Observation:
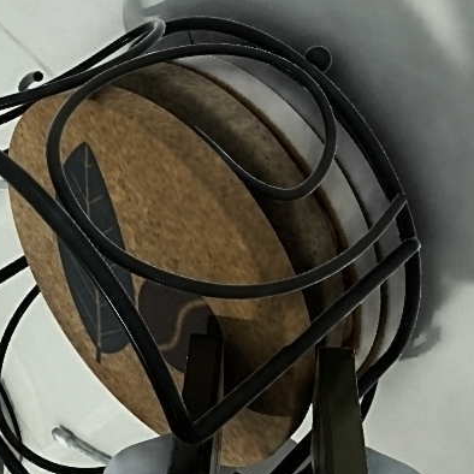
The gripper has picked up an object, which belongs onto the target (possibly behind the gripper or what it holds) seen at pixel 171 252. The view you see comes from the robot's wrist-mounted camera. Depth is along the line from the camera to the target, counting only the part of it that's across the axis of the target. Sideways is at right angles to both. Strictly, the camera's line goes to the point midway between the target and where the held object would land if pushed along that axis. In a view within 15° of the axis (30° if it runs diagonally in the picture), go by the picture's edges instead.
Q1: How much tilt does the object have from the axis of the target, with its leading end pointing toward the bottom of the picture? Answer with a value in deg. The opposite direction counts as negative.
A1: -1

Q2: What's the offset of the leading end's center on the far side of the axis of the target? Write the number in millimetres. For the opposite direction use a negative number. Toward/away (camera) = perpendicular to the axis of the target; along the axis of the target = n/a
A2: -5.8

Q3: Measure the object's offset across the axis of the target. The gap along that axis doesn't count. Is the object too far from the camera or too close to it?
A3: Too close to the camera, by 5.8 mm.

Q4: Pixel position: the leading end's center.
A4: (153, 273)

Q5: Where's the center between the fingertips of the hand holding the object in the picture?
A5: (268, 371)

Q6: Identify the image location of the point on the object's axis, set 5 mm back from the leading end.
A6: (138, 283)

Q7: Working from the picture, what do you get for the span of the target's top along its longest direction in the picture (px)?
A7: 387

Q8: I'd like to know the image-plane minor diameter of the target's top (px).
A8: 206

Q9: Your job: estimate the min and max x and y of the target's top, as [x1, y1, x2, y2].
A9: [56, 68, 325, 415]

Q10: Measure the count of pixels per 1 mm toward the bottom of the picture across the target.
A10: 3.9

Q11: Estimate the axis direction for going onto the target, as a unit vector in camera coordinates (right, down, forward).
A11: [0.68, -0.39, 0.61]

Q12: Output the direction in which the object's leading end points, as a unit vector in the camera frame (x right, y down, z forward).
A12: [0.68, -0.40, 0.62]

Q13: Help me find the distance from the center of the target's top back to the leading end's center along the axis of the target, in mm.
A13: 10.9

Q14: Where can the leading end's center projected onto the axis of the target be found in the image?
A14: (140, 273)
